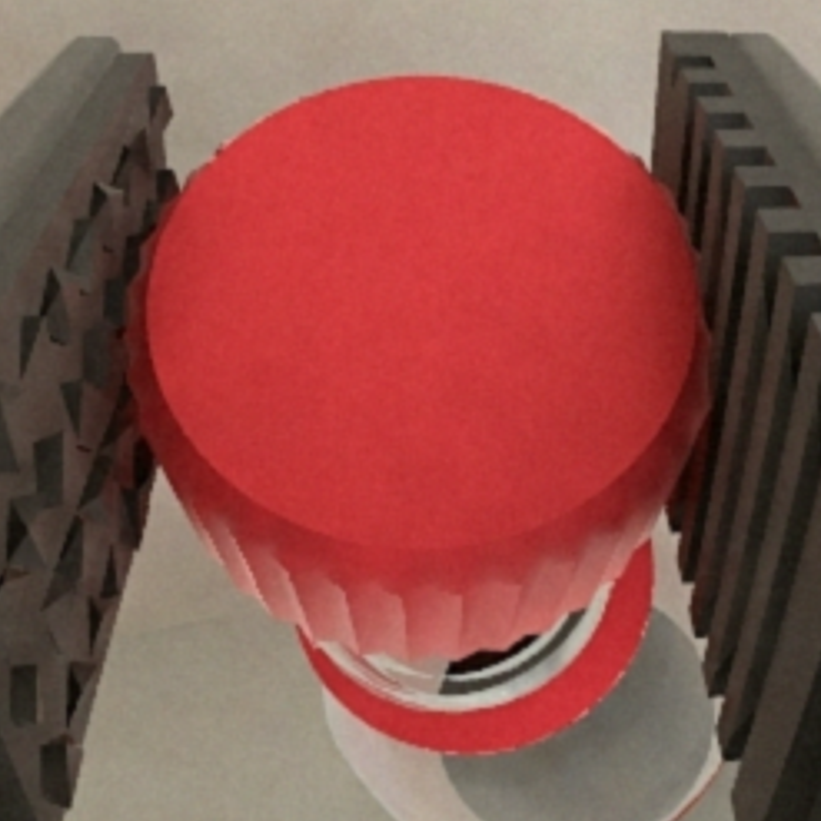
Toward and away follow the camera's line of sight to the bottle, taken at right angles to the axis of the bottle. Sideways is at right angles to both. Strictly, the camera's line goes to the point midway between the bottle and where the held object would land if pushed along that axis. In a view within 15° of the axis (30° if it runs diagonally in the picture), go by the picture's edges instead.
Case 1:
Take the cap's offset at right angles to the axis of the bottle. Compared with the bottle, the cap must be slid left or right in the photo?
Left

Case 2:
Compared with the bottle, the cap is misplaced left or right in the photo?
Right

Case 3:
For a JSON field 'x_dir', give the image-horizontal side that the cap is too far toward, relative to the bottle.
right

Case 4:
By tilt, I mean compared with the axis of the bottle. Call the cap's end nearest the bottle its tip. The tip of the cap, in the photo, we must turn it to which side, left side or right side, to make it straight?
right
